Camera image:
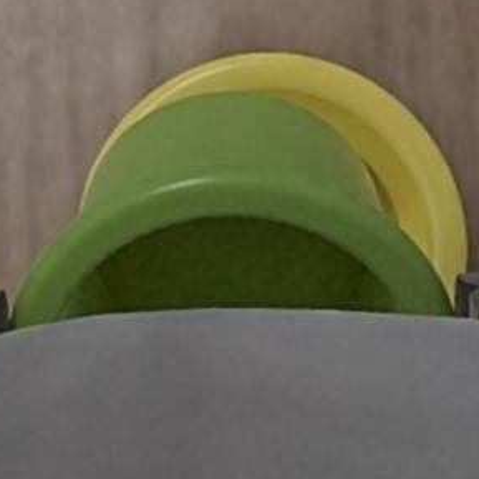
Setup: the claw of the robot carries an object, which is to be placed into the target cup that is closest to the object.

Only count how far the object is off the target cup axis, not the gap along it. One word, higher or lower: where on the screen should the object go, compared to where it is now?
lower
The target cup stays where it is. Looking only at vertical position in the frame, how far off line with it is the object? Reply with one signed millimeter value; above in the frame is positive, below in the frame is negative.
+2.4 mm
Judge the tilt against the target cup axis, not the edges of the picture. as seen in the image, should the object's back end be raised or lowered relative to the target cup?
it should be raised.
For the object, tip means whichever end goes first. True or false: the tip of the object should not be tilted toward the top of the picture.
True
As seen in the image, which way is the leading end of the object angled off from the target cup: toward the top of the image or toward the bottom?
top
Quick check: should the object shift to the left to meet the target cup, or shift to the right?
It should shift to the right.
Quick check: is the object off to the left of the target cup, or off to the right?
It's off to the left.
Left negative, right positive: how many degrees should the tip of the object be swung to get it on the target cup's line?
3°
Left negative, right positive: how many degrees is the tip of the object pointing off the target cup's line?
-3°
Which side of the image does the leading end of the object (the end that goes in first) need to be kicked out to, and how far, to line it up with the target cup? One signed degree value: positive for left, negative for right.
-3°
